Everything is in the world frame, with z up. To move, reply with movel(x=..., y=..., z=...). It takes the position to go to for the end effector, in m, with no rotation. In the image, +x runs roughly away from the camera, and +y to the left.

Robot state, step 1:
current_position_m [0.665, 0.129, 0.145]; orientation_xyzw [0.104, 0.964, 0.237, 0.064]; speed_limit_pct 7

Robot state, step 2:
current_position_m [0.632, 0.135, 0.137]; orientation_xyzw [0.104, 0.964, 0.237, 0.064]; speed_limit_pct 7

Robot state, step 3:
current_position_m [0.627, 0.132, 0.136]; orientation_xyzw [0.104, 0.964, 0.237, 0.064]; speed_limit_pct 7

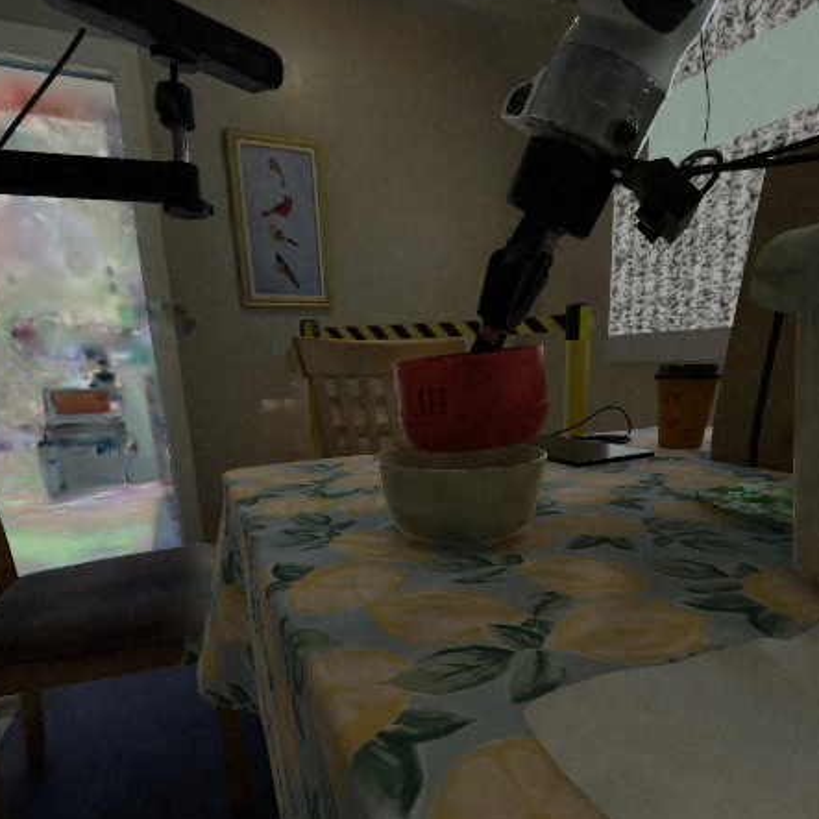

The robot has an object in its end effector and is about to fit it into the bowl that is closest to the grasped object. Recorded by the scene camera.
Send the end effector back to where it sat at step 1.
movel(x=0.665, y=0.129, z=0.145)

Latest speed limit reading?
7%
